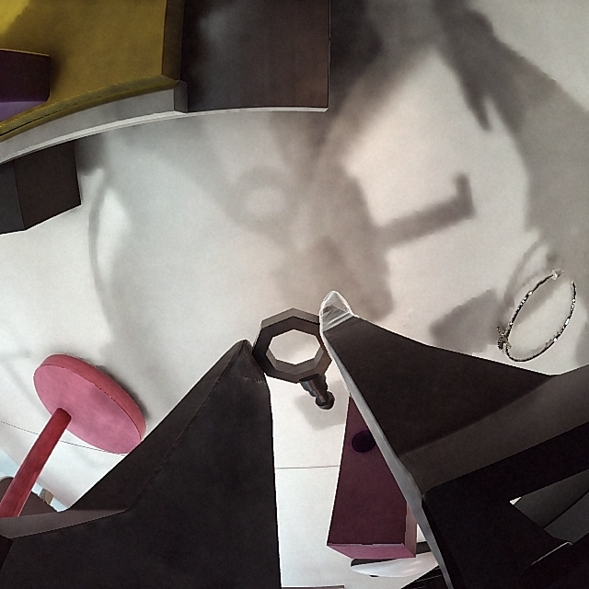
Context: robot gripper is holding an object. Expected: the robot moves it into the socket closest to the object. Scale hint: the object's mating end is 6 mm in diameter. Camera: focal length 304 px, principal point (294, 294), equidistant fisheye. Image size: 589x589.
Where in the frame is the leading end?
(328, 406)

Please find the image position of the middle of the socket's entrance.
(364, 441)

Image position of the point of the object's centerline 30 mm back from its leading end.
(288, 337)

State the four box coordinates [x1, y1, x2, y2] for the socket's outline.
[351, 429, 377, 452]

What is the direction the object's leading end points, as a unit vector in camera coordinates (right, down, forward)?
[0.41, 0.81, 0.42]

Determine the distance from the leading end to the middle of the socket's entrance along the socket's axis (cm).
2.75 cm

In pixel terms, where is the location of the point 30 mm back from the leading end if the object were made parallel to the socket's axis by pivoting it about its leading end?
(286, 337)

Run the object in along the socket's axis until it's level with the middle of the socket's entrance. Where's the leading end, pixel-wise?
(354, 447)

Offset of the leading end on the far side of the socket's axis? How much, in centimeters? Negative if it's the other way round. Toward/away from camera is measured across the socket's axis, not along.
-0.02

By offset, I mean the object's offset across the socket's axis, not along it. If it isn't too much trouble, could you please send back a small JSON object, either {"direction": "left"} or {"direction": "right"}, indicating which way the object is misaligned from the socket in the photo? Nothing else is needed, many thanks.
{"direction": "left"}

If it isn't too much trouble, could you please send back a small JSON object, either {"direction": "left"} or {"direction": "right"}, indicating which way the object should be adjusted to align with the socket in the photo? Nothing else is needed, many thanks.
{"direction": "right"}

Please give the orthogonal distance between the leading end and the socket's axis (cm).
0.43 cm
